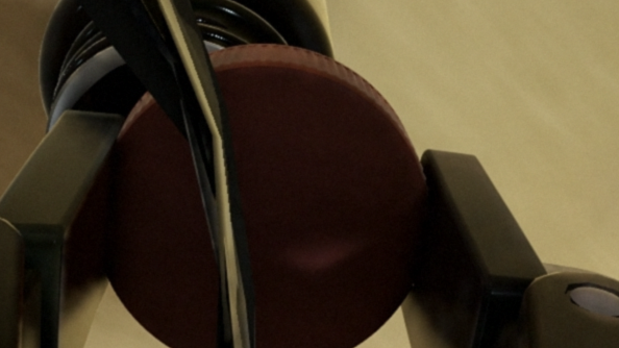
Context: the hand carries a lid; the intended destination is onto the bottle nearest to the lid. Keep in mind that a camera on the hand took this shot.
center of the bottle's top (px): (174, 157)
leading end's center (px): (264, 197)
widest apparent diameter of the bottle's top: 257 px
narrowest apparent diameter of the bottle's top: 221 px
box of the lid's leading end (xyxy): [107, 43, 417, 335]
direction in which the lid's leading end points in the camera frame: [-0.05, -0.31, 0.95]
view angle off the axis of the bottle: 29°
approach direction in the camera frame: [-0.04, -0.48, 0.88]
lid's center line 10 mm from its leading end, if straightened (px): (263, 240)
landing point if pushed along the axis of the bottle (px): (265, 172)
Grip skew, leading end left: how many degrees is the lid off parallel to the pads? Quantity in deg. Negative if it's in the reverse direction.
0
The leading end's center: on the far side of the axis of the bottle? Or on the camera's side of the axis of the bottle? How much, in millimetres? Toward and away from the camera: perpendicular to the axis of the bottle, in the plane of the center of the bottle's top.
0.7 mm to the far side
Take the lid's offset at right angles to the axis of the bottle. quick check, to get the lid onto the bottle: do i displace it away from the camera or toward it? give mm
toward the camera, 0.7 mm
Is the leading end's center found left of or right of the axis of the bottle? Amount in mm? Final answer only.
12.5 mm right
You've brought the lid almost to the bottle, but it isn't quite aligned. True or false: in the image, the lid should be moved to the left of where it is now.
True
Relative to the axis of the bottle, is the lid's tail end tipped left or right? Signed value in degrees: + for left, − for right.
1
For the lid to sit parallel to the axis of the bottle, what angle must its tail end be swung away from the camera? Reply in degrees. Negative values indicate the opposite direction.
11
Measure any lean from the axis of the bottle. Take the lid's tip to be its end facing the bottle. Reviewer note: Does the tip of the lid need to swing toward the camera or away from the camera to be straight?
The tip needs to swing 11° toward the camera.
